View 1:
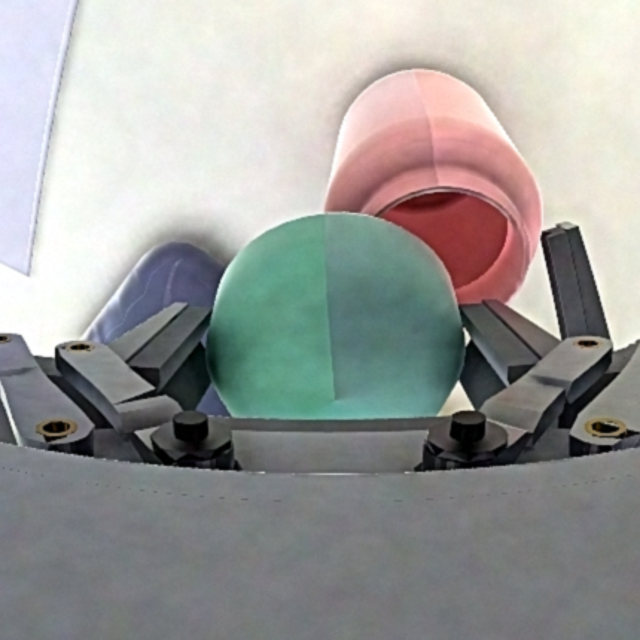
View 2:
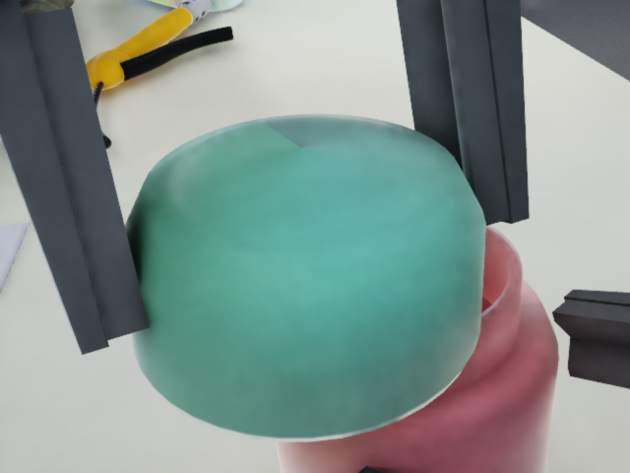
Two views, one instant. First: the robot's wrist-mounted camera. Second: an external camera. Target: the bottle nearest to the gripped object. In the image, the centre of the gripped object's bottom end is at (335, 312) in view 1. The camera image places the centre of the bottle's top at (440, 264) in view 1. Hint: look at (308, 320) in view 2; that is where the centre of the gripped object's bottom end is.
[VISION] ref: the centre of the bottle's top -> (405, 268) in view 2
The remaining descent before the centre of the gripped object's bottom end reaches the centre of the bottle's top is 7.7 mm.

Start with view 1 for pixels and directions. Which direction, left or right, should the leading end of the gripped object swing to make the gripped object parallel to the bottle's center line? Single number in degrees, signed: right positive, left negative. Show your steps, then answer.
Leading end at (335, 312)
30 mm back along its center line: (335, 373)
If it were straight, that would be at (326, 374)
The difference has a component of 8.7 px right
At about 3.72 px/mm, that's 8.7 / 3.72 = 2.3 mm
Its tail end leans asin(2.3 / 30) = 4° that way, so its leading end points left
So: 4

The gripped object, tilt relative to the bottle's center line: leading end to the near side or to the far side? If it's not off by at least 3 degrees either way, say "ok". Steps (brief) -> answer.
If it were straight, the gripped object would be seen about 34° from end-on
It's seen about 34° from end-on
Its tail end leans 34 - 34 = 0°
So: ok

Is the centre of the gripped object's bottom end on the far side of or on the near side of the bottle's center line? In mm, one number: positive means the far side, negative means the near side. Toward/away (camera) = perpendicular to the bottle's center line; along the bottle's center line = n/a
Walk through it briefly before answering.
View 1: leading end at (335, 312), bottle at (440, 264)
View 2: leading end at (308, 320), bottle at (405, 268)
Let g be the gap along the axis, d the offset away from view 1's camera, and s the offset to the right in view 1
s ≈ -32.7 mm
In view 1 it looks 9.4 mm out along the axis: 0.5 g + 0.85 d + 0.15 s = 9.4
In view 2 it looks -10.5 mm out along the axis: 0.8 g - 0.51 d + 0.32 s = -10.5
Solving: g = 7.8 mm, d = 12.3 mm
So: 12.3
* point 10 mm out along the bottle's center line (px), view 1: (443, 280)
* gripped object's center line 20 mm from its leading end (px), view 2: (305, 241)
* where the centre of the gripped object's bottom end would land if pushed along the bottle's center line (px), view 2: (311, 346)
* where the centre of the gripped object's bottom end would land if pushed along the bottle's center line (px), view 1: (337, 299)

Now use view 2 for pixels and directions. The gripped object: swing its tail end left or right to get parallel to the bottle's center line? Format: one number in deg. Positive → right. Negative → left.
-4

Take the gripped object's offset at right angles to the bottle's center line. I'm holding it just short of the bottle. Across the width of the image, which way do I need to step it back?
To the right.
